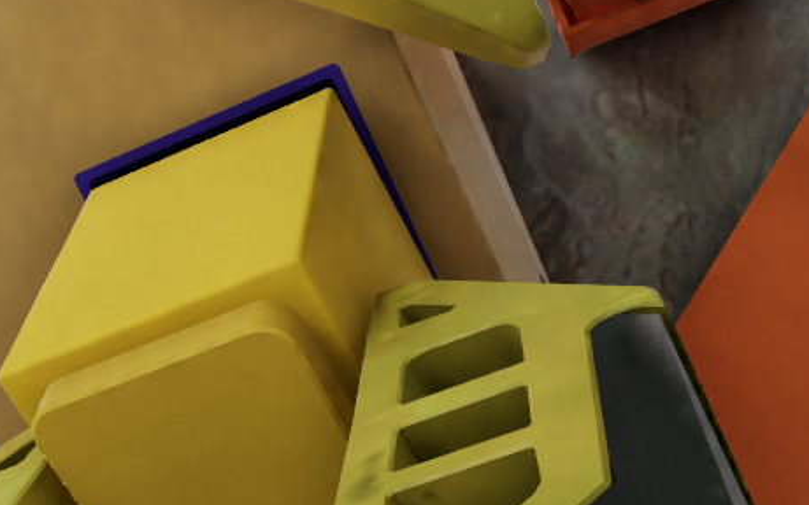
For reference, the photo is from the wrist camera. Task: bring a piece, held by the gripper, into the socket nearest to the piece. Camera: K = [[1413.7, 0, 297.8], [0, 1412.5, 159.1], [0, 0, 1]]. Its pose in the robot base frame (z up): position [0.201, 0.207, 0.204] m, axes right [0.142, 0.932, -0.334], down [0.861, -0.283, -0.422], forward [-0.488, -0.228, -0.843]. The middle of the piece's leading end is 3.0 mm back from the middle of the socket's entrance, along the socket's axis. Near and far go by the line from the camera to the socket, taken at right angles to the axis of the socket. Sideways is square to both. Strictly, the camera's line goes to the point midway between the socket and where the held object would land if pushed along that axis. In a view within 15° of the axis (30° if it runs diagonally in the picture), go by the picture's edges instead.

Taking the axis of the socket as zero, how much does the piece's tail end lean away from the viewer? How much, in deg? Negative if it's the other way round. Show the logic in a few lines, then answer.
If it were straight, the piece would be seen about 22° from end-on
It's seen about 30° from end-on
Its tail end leans 30 - 22 = 8° away from the viewer, so its leading end points toward the viewer
Answer: 8
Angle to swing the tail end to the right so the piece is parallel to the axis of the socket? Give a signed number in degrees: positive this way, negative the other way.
-6
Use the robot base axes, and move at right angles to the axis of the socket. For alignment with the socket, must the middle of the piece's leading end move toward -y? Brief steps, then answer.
Move to the right ≈ -0.6 mm, along [0.52, 0.71, -0.48]
Move away from the viewer ≈ 1.6 mm, along [0.52, -0.70, -0.48]
y: -0.6 × 0.71 + 1.6 × -0.7 = -1.5 mm
Answer: yes
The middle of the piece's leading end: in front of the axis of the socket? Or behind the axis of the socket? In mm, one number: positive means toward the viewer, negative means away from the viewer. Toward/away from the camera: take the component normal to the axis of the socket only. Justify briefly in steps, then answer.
Leading end at (271, 251), socket at (265, 251)
Gap along the axis ≈ 3.0 mm
Pushed straight in, it lands at (275, 242)
Its miss has a component of 12.5 px toward the viewer
Scale that way ≈ 7.77 px/mm
Offset = 12.5 / 7.77 = 1.6 mm
Answer: 1.6
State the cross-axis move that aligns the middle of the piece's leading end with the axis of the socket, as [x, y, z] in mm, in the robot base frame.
[0.5, -1.5, -0.5]
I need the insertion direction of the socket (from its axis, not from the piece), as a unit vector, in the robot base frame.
[-0.68, 0.00, -0.73]
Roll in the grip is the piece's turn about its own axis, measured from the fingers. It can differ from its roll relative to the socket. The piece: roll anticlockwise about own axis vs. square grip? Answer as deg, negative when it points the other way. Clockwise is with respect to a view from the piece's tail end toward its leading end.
1
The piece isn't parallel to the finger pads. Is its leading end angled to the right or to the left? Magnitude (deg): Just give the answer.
1° right
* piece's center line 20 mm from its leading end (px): (249, 343)
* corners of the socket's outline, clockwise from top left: (86, 181), (331, 76), (445, 322), (205, 412)
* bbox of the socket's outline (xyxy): [86, 76, 445, 412]
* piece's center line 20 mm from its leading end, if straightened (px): (239, 316)
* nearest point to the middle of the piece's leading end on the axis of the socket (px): (261, 260)
